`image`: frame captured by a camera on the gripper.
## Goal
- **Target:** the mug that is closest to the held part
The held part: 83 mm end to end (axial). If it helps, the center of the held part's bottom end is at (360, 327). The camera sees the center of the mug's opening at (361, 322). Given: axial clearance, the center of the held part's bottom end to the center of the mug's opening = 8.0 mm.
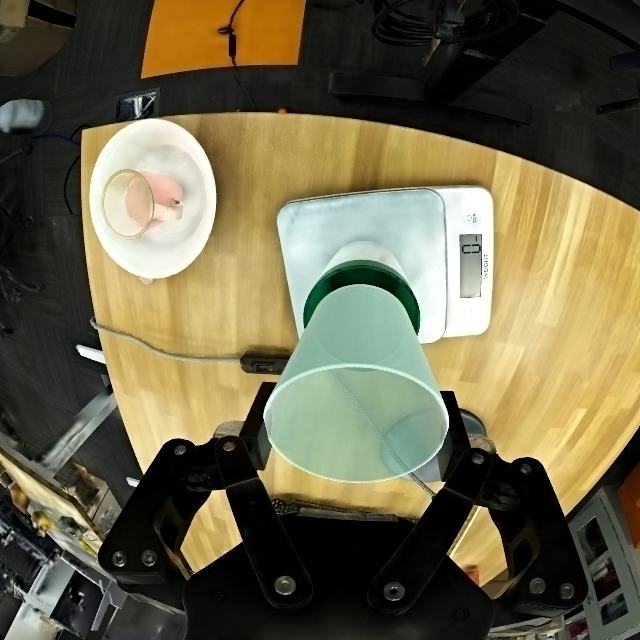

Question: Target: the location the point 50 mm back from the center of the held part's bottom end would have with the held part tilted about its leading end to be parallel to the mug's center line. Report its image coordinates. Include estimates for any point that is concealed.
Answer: (356, 374)
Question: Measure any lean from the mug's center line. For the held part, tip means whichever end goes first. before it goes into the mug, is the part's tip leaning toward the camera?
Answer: yes
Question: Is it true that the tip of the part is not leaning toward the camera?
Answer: No
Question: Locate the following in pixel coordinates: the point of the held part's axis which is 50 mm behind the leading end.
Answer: (357, 383)
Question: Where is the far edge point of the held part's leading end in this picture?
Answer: (357, 364)
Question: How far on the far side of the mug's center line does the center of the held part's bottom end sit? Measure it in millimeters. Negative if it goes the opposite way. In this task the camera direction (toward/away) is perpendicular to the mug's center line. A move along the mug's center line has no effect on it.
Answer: -1.0
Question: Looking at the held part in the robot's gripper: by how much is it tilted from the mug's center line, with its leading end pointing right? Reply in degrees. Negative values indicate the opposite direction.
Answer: -1
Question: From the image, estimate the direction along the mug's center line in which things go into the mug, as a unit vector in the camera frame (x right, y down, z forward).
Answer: [0.14, -0.43, 0.89]
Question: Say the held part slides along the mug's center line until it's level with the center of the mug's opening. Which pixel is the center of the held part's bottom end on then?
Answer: (361, 321)
